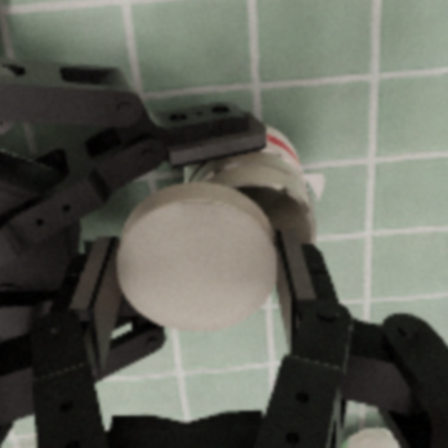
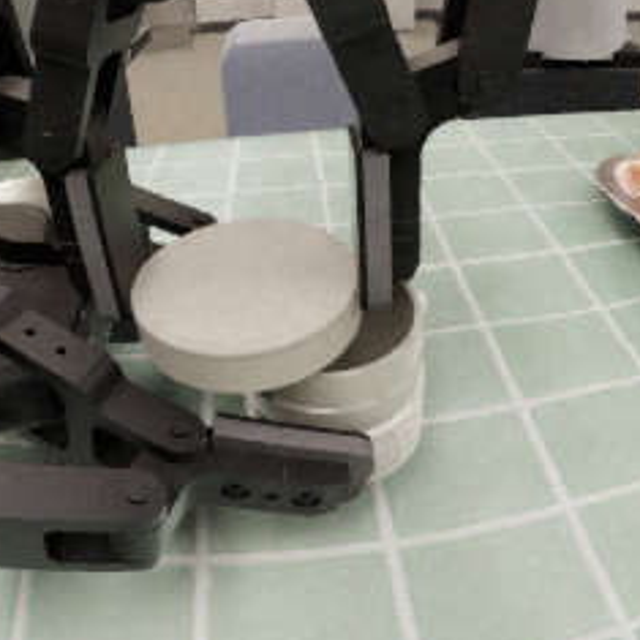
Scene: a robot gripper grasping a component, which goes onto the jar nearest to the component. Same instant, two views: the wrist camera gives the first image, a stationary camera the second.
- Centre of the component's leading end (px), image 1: [197, 248]
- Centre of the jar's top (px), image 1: [251, 237]
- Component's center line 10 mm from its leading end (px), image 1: [197, 267]
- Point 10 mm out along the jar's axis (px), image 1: [253, 256]
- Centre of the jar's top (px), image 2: [327, 309]
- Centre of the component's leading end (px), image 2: [249, 313]
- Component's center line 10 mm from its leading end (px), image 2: [243, 279]
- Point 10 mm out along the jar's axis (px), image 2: [325, 276]
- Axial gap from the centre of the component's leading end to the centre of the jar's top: 1.8 mm
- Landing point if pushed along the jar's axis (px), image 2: [250, 319]
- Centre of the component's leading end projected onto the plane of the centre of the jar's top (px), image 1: [197, 244]

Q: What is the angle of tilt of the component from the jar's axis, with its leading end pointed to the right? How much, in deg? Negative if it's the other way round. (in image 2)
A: 1

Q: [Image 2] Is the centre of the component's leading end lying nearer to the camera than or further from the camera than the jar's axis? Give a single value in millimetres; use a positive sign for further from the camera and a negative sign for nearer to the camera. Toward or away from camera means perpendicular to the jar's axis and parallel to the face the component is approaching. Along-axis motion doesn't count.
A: -0.5
